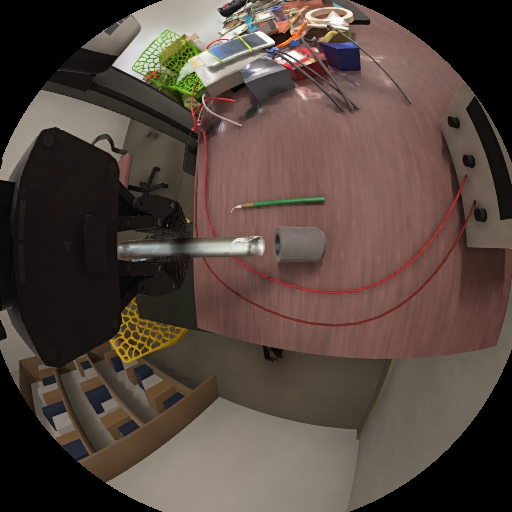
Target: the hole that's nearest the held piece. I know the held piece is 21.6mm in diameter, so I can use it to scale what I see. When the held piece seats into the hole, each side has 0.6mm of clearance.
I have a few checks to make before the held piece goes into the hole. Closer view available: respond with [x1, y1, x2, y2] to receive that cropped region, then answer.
[170, 170, 300, 300]
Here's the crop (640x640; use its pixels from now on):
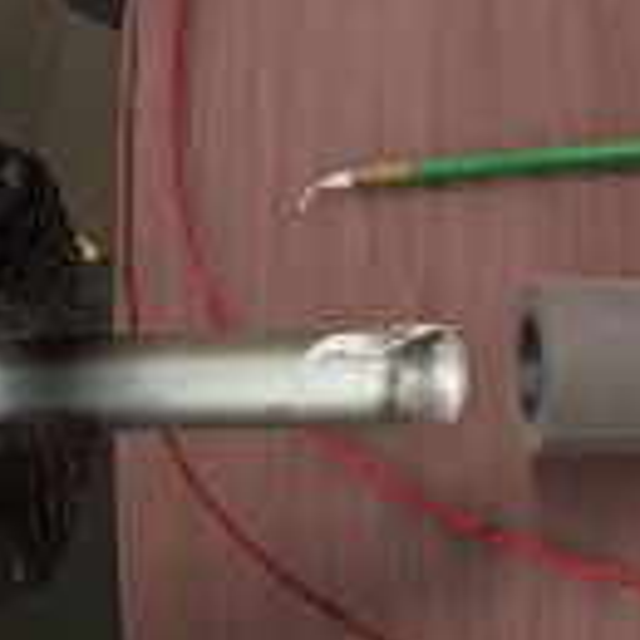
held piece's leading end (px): (460, 375)
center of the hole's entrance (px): (528, 366)
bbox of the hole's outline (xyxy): [517, 318, 540, 414]
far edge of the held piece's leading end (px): (452, 375)
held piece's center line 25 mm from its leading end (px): (347, 377)
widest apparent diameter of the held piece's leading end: 87 px
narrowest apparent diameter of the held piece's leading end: 16 px
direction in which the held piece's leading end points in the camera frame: [0.99, -0.02, 0.14]
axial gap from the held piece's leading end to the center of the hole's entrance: 18.1 mm
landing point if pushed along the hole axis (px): (539, 375)
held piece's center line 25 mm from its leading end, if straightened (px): (347, 376)
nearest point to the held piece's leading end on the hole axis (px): (452, 366)
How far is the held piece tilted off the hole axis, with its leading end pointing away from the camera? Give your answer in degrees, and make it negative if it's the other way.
1
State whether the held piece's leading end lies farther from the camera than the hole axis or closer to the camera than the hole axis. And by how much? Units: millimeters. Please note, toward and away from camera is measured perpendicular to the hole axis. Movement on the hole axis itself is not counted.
Unclear from this view: somewhere between 19.0 mm closer and 2.0 mm farther. A closer look or another angle would help.
